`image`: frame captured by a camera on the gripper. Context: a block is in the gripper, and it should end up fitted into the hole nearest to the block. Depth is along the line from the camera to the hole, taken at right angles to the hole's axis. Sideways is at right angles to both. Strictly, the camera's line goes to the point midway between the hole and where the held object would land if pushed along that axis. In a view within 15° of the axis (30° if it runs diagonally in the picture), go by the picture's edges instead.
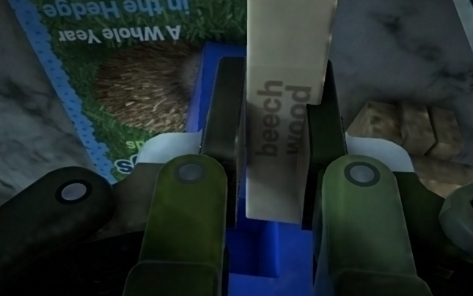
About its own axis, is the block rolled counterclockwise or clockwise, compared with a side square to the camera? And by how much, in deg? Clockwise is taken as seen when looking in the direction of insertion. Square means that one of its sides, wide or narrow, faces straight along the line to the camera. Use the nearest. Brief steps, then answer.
Across its leading end, its midline runs from [252, 184] to [305, 190]
Square to the camera, that would run from [252, 186] to [305, 188]
So it's rolled about 5° clockwise
So: Clockwise, 5 degrees
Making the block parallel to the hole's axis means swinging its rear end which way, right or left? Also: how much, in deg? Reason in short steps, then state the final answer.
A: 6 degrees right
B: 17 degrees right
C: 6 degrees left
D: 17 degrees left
Leading end at [278, 187]
50 mm back along its center line: [285, 34]
If it were straight, that would be at [353, 56]
The difference has a component of 70.7 px left
At about 4.82 px/mm, that's 70.7 / 4.82 = 14.7 mm
Its rear end leans asin(14.7 / 50) = 17° that way, so its leading end points right
So: B
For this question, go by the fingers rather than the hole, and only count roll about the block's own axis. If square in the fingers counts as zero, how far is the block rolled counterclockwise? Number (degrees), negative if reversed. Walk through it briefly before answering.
Across its leading end, its midline runs from [252, 184] to [305, 190]
Square in the fingers, that would run from [251, 186] to [305, 188]
So it's rolled about 6° clockwise
So: -6
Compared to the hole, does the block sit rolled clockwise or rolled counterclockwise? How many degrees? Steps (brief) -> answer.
Across its leading end, its midline runs from [252, 184] to [305, 190]
Matched to the hole, that would run from [251, 188] to [305, 187]
So it's rolled about 9° clockwise
So: Clockwise, 9 degrees
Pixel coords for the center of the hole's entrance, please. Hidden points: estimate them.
[251, 235]
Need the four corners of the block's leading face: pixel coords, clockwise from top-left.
[258, 153], [308, 158], [301, 226], [245, 219]
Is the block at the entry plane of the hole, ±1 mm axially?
No
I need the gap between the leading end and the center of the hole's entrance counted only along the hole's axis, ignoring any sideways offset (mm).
29.5 mm
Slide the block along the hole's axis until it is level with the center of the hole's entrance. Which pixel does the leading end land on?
[251, 234]
